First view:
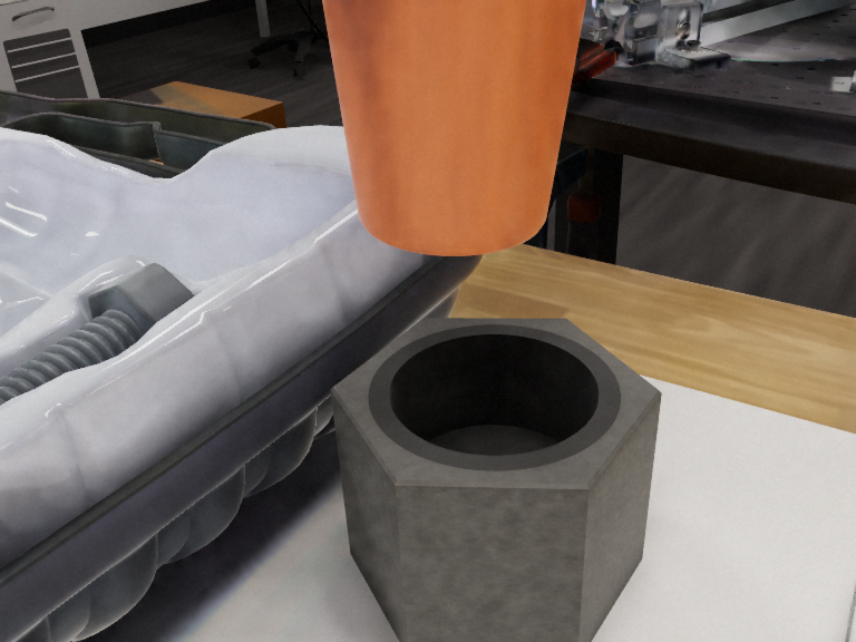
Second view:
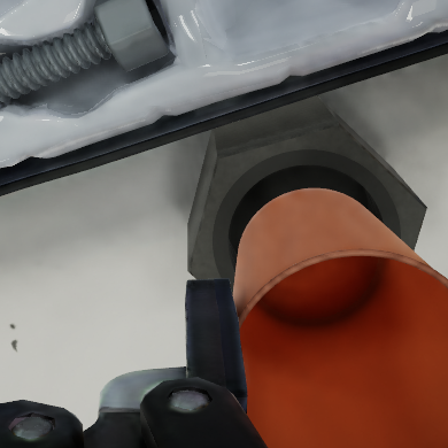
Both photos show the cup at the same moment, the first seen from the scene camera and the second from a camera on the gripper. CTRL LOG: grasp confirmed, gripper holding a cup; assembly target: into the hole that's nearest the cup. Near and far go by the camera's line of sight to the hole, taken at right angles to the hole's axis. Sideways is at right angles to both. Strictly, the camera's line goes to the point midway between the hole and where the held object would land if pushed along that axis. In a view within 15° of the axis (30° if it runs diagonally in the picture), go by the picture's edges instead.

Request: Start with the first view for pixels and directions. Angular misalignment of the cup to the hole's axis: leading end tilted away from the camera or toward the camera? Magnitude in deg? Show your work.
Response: If it were straight, the cup would be seen about 67° from end-on
It's seen about 66° from end-on
Its tail end leans 67 - 66 = 1° toward the camera, so its leading end points away from the camera
So: Away, 1°

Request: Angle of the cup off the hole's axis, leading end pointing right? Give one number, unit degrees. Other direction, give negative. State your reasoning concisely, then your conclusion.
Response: Leading end at [452, 217]
30 mm back along its center line: [454, 21]
If it were straight, that would be at [446, 21]
The difference has a component of 8.5 px right
At about 7.07 px/mm, that's 8.5 / 7.07 = 1.2 mm
Its tail end leans asin(1.2 / 30) = 2° that way, so its leading end points left
So: -2

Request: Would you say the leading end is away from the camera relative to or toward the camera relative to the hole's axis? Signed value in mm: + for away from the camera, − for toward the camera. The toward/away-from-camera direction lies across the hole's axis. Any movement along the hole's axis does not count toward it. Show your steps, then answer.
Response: The first view: leading end at [452, 217], hole at [493, 388]
The second view: leading end at [310, 256], hole at [306, 240]
Let g be the gap along the axis, d the offset away from the first view's camera, and s the offset to the right in the first view
s ≈ -6.3 mm
In the first view it looks 27.2 mm out along the axis: 0.82 g + 0.57 d + 0.01 s = 27.2
In the second view it looks -0.3 mm across the axis (right is positive): 0.89 d + 0.46 s = -0.3
Solving: g = 31.2 mm, d = 2.9 mm
So: 2.9
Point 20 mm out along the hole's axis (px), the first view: [492, 287]
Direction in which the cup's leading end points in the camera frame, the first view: [0.00, 0.86, 0.51]
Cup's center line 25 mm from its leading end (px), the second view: [330, 305]
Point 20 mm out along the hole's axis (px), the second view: [316, 268]
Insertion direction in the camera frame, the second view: [0.07, -0.18, 0.98]
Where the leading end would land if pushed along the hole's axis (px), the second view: [294, 214]
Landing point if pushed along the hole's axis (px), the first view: [457, 379]
